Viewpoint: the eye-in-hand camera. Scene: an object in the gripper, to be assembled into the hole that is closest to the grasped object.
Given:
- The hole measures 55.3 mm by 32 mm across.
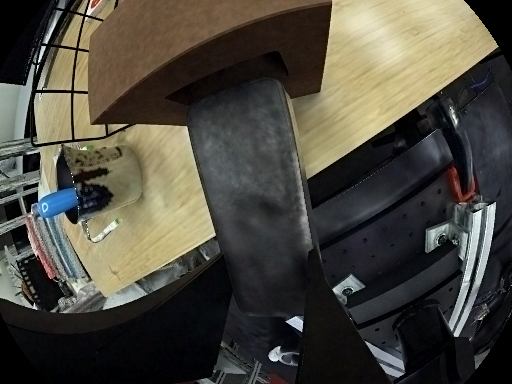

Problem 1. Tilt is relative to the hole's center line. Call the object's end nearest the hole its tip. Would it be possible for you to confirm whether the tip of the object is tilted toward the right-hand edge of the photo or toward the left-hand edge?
It is tilted toward the right-hand edge.
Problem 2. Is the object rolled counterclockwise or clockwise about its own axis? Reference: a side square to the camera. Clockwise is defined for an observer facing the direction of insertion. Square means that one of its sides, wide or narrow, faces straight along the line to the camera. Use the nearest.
counterclockwise
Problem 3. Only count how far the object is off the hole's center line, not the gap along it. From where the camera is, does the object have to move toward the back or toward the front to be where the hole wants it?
front
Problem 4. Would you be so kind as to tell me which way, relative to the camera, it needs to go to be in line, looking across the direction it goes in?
Toward the camera
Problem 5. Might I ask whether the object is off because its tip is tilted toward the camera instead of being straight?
No
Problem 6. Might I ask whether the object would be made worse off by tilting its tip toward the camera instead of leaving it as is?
No
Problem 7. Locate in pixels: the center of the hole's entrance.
(227, 83)
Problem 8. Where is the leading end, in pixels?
(235, 94)
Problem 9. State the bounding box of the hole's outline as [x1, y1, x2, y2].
[167, 51, 288, 107]
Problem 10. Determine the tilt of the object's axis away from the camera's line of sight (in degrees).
68
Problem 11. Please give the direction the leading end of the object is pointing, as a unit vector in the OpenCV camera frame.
[-0.22, -0.97, -0.13]
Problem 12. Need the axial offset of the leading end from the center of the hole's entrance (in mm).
2
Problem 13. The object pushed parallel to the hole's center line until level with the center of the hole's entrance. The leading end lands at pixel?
(235, 92)
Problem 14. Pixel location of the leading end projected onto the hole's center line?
(227, 86)
